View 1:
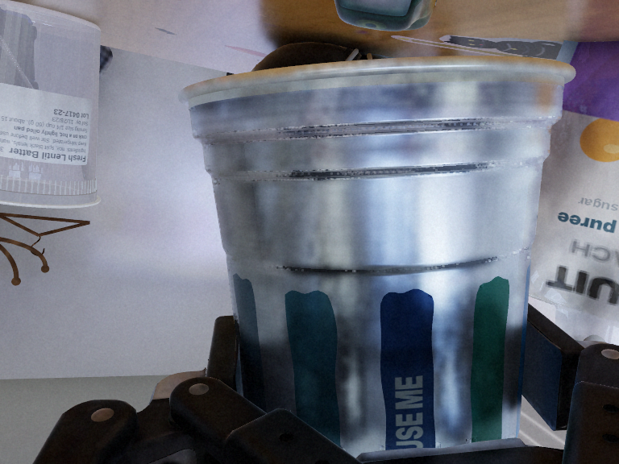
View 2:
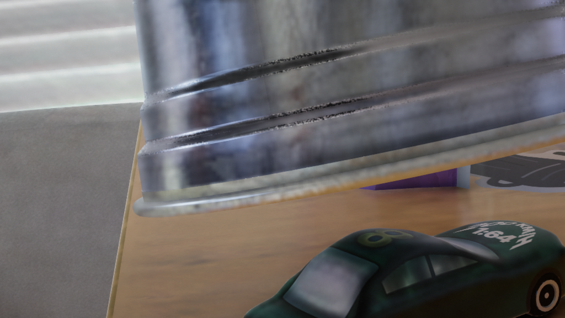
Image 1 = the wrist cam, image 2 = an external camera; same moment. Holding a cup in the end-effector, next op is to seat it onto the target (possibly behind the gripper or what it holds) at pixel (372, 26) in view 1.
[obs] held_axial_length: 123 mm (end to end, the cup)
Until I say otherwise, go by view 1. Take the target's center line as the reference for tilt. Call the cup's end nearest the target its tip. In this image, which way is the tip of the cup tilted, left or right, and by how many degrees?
Left, 13 degrees
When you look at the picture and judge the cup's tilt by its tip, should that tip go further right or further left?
The tip should go further right.
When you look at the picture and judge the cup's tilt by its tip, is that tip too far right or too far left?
The tip is too far left.
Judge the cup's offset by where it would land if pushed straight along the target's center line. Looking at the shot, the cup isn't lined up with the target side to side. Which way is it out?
Right
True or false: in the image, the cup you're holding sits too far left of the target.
False
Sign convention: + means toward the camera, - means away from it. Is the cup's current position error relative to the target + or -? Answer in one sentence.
The error is -.
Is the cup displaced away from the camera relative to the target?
Yes
